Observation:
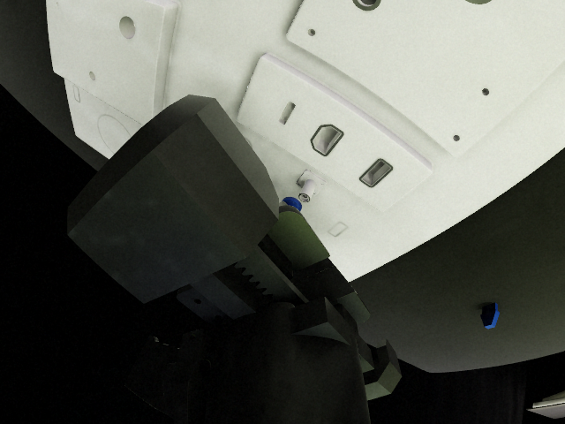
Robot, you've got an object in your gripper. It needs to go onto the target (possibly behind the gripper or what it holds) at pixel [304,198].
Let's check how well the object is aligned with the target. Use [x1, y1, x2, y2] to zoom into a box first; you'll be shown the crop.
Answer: [250, 140, 350, 240]
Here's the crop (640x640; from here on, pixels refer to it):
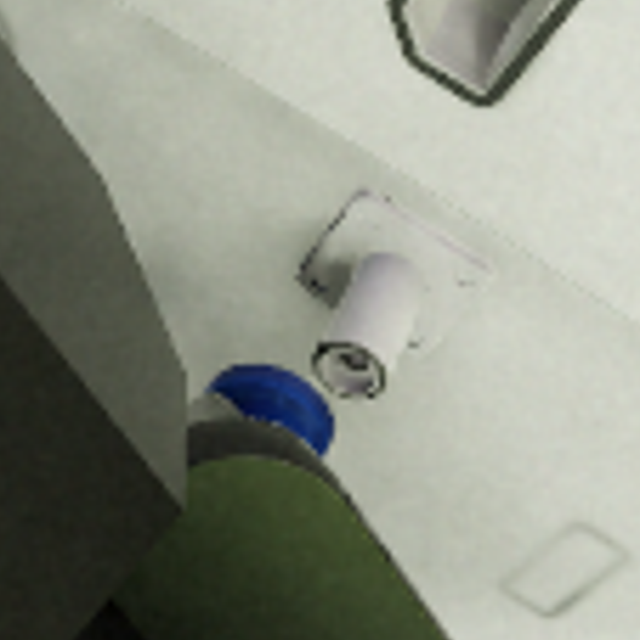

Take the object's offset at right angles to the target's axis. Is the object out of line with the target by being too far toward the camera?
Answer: No

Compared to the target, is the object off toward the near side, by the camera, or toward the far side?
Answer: Toward the far side, 4 mm.

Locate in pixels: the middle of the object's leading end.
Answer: [271, 411]

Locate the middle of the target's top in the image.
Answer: [348, 373]

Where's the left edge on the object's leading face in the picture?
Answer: [209, 383]

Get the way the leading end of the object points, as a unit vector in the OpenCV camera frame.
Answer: [0.32, -0.68, 0.66]

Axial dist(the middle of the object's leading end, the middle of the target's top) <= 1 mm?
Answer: no

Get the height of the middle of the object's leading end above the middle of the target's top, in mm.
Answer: 6

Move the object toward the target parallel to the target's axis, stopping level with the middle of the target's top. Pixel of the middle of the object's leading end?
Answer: [289, 375]
